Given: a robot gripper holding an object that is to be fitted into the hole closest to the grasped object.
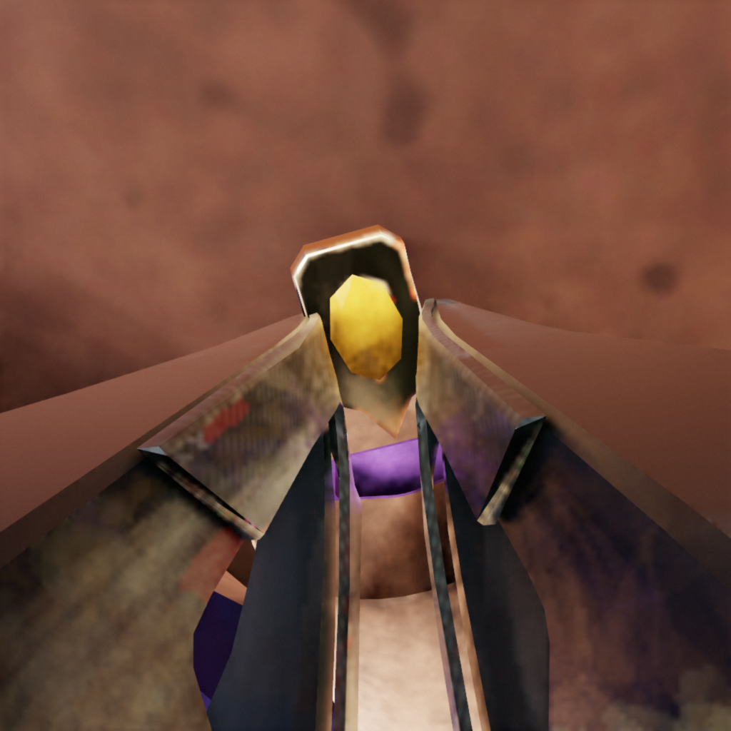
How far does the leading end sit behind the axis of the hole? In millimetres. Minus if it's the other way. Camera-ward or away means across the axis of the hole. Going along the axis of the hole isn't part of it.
-3.4
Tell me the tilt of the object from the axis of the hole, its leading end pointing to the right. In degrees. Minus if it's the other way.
-4
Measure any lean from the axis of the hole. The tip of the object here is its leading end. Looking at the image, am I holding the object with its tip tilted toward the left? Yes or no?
Yes
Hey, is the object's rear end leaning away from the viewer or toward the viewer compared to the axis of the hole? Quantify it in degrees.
3° away
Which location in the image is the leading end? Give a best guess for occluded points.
[394, 434]
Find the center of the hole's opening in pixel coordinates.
[402, 467]
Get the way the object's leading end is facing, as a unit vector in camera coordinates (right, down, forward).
[0.22, 0.84, 0.49]
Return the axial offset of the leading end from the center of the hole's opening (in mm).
8.0
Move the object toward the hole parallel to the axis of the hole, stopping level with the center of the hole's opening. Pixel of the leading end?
[411, 483]
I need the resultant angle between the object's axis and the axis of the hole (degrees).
5
